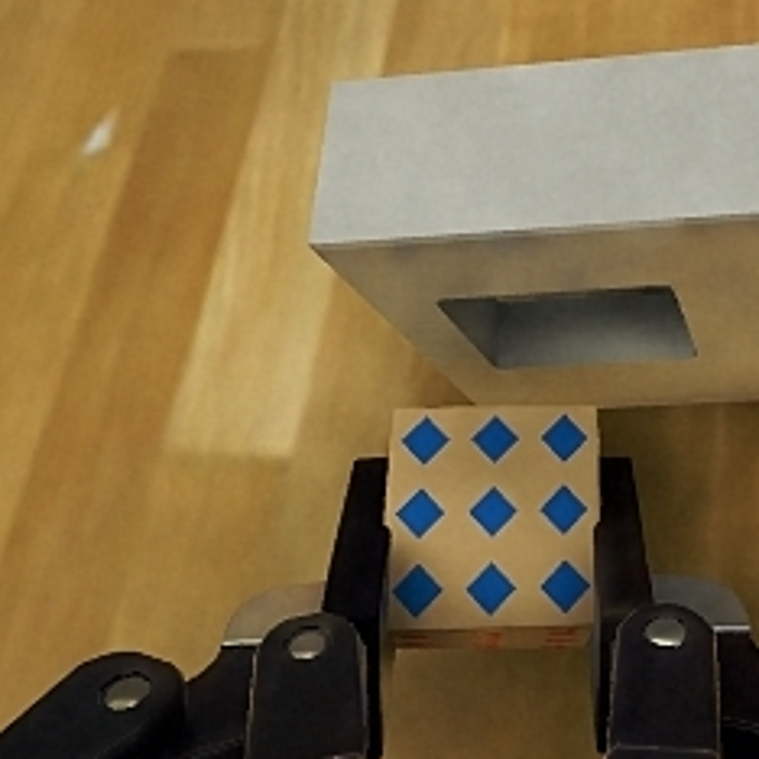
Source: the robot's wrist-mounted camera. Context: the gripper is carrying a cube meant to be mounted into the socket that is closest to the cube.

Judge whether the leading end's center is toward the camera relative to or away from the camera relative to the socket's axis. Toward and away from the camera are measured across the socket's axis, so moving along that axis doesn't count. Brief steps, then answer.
Leading end at (498, 425), socket at (575, 331)
Gap along the axis ≈ 10.2 mm
Pushed straight in, it lands at (502, 362)
Its miss has a component of 32.3 px away from the camera
Scale that way ≈ 1.99 px/mm
Offset = 32.3 / 1.99 = 16.2 mm
=> Away
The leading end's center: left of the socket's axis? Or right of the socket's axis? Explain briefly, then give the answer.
Leading end at (498, 425), socket at (575, 331)
Gap along the axis ≈ 10.2 mm
Pushed straight in, it lands at (502, 362)
Its miss has a component of 71.9 px left
Scale that way ≈ 6.42 px/mm
Offset = 71.9 / 6.42 = 11.2 mm
=> Left
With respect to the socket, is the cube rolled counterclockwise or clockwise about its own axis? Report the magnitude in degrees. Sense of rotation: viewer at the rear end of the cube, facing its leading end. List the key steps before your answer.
Across its leading end, its midline runs from (402, 424) to (593, 427)
Matched to the socket, that would run from (407, 430) to (592, 421)
So it's rolled about 14° clockwise
=> Clockwise, 14°
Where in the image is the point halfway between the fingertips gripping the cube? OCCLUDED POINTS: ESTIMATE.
(495, 512)
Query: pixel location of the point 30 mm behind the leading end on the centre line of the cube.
(487, 636)
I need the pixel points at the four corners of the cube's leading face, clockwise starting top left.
(393, 398), (599, 402), (588, 448), (409, 446)
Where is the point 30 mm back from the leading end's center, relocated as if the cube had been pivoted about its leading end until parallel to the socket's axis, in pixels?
(487, 636)
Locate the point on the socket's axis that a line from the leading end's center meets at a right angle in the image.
(573, 398)
